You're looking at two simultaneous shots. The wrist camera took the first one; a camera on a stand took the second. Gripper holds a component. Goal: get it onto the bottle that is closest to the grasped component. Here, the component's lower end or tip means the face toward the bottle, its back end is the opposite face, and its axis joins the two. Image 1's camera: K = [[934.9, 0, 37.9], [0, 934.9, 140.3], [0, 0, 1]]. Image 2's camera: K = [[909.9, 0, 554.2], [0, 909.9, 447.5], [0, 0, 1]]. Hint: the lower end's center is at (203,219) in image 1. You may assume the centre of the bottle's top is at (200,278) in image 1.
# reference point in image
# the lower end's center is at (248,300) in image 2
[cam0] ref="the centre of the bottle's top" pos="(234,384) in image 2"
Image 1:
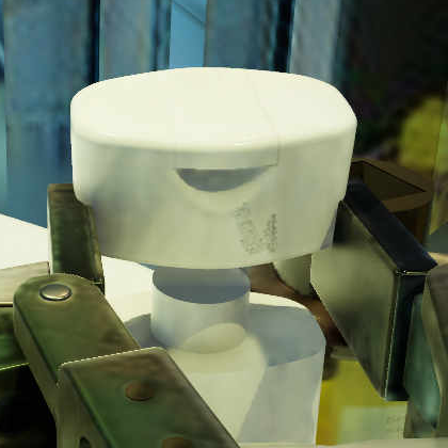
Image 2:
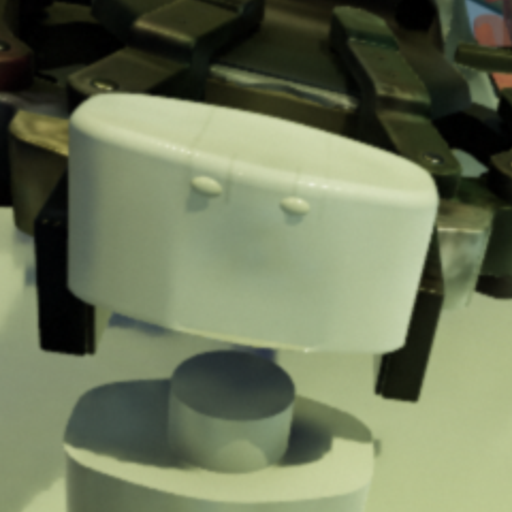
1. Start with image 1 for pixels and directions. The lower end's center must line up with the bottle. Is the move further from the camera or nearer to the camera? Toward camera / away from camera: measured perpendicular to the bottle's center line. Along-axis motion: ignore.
Further
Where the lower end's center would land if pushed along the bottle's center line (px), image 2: (240,374)
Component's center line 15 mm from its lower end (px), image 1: (208,145)
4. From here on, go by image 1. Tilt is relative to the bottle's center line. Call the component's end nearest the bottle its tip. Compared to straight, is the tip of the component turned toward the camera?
No
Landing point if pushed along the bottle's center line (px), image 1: (200,285)
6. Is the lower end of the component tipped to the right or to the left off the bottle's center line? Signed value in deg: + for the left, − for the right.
1
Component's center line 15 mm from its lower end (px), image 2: (260,201)
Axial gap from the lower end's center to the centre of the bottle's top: 13 mm
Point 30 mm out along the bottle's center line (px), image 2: (253,203)
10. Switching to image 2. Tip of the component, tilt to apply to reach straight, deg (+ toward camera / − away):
-8°
